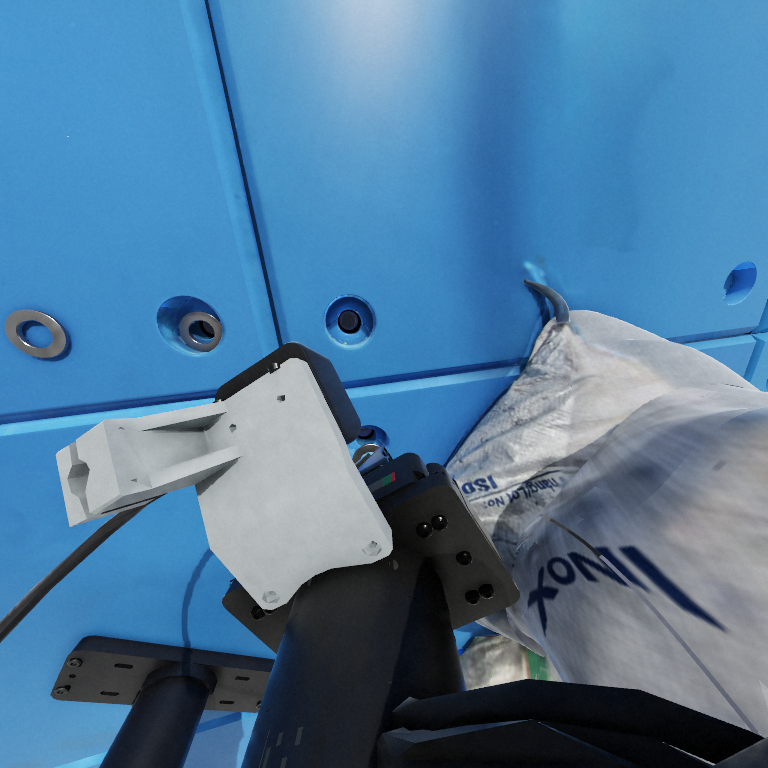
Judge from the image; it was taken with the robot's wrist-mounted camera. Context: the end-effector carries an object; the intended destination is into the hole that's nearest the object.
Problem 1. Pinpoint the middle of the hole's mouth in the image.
[367, 445]

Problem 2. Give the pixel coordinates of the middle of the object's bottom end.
[370, 460]

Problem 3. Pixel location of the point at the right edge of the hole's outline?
[389, 440]

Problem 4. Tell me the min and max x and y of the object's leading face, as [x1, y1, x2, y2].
[352, 443, 388, 478]

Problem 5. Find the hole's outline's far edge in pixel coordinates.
[371, 464]

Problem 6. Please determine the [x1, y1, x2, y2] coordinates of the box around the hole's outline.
[345, 425, 389, 464]

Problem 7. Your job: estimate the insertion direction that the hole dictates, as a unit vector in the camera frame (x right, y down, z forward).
[-0.17, -0.26, 0.95]

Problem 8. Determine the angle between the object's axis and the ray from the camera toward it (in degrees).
25 degrees

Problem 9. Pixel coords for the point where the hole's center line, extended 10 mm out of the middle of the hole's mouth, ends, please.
[368, 451]

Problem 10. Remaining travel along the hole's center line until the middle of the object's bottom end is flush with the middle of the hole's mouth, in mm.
21.7 mm

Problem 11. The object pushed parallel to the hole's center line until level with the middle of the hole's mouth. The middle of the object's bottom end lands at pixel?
[367, 446]

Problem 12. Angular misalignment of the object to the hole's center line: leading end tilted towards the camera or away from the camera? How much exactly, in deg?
Away, 10 degrees

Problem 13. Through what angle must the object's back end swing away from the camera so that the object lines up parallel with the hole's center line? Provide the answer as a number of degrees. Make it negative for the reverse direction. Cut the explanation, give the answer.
10

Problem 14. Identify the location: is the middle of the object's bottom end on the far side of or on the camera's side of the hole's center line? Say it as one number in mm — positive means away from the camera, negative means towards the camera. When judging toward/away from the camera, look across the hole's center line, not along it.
1.7

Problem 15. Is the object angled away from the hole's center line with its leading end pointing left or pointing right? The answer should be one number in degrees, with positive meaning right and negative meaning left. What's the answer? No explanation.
3

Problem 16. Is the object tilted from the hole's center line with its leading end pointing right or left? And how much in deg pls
Right, 3 degrees

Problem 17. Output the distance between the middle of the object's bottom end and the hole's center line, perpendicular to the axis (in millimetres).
1.7 mm
